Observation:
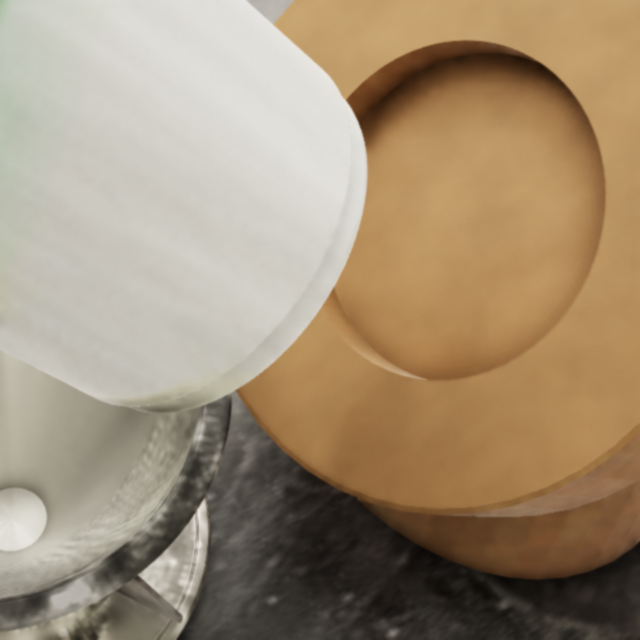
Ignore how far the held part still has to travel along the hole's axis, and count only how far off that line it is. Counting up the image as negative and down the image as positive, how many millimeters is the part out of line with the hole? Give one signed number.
+20.7 mm
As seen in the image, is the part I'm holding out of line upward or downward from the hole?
downward
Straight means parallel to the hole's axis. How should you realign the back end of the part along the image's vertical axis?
Tilt it down
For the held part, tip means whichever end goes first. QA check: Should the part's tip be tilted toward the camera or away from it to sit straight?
The tip should be tilted 16.4° away from the camera.
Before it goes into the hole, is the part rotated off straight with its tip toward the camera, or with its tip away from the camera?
It's rotated with its tip toward the camera.
